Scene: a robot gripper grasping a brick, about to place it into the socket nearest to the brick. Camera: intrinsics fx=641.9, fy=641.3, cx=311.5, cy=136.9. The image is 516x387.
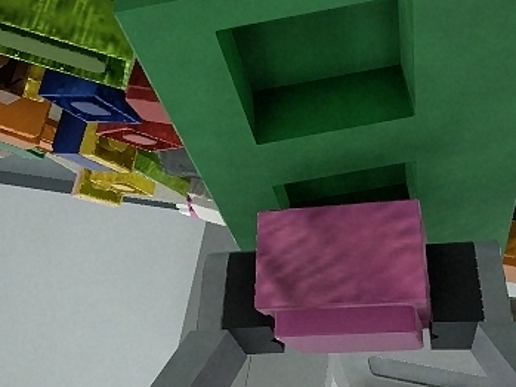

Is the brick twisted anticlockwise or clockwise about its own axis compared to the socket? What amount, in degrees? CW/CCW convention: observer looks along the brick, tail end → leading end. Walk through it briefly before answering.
Across its leading end, its midline runs from [278, 233] to [423, 223]
Matched to the socket, that would run from [276, 232] to [424, 225]
So it's rolled about 5° anticlockwise
Answer: Anticlockwise, 5°

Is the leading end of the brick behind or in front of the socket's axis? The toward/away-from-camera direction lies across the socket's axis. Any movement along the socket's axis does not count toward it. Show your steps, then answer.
Leading end at [349, 228], socket at [350, 209]
Gap along the axis ≈ 11.8 mm
Pushed straight in, it lands at [341, 182]
Its miss has a component of 27.4 px toward the viewer
Scale that way ≈ 2.2 px/mm
Offset = 27.4 / 2.2 = 12.5 mm
Answer: In front

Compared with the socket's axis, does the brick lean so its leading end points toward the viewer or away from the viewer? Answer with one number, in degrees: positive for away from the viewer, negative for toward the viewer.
-10

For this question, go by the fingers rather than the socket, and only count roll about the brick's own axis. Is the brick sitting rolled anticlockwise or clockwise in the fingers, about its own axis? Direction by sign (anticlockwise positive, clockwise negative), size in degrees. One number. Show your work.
Across its leading end, its midline runs from [278, 233] to [423, 223]
Square in the fingers, that would run from [276, 232] to [424, 225]
So it's rolled about 5° anticlockwise
Answer: 5

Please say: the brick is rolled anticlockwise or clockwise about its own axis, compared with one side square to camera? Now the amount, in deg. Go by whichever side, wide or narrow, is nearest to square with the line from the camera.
Anticlockwise, 9°

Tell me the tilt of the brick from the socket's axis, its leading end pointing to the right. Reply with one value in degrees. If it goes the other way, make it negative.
8

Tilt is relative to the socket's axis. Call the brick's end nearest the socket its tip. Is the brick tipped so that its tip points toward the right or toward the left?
Its tip points toward the right.

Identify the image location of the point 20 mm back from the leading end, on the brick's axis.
[352, 324]

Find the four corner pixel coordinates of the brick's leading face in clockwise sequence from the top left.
[257, 211], [418, 198], [428, 243], [295, 252]

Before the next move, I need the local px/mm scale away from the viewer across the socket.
2.1

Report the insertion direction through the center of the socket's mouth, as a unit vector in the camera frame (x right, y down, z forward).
[-0.12, -0.80, 0.59]

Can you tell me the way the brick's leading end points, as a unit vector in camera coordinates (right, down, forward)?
[-0.01, -0.90, 0.43]

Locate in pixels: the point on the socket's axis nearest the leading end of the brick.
[358, 253]
